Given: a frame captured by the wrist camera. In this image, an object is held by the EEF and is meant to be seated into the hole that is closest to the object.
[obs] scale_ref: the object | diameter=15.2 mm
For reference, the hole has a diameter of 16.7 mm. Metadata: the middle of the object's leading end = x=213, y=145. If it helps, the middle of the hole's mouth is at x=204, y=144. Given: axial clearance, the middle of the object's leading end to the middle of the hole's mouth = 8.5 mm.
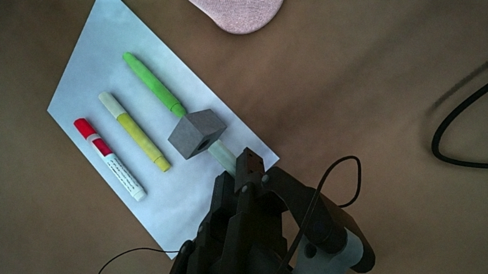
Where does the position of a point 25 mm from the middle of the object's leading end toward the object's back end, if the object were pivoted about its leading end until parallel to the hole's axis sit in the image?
x=231, y=164

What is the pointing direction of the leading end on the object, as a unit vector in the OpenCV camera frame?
[-0.70, -0.71, 0.09]

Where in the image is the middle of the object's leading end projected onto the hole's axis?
x=210, y=150

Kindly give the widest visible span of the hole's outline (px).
17 px

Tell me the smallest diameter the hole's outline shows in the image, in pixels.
4 px

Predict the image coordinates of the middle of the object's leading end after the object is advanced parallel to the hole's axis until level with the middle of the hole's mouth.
x=207, y=138

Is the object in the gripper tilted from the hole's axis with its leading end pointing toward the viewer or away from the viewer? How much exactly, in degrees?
toward, 2°

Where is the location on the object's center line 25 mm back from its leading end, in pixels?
x=231, y=164

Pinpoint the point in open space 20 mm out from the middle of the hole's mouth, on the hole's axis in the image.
x=218, y=159

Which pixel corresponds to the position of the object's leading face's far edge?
x=214, y=146

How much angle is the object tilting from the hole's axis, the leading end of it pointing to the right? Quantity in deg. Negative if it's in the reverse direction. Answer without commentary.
0

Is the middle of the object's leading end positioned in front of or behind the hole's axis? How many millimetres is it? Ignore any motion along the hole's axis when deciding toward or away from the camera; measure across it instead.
Unclear from this view: probably between 22.0 mm in front and 4.0 mm in front. A closer look or another angle would help.
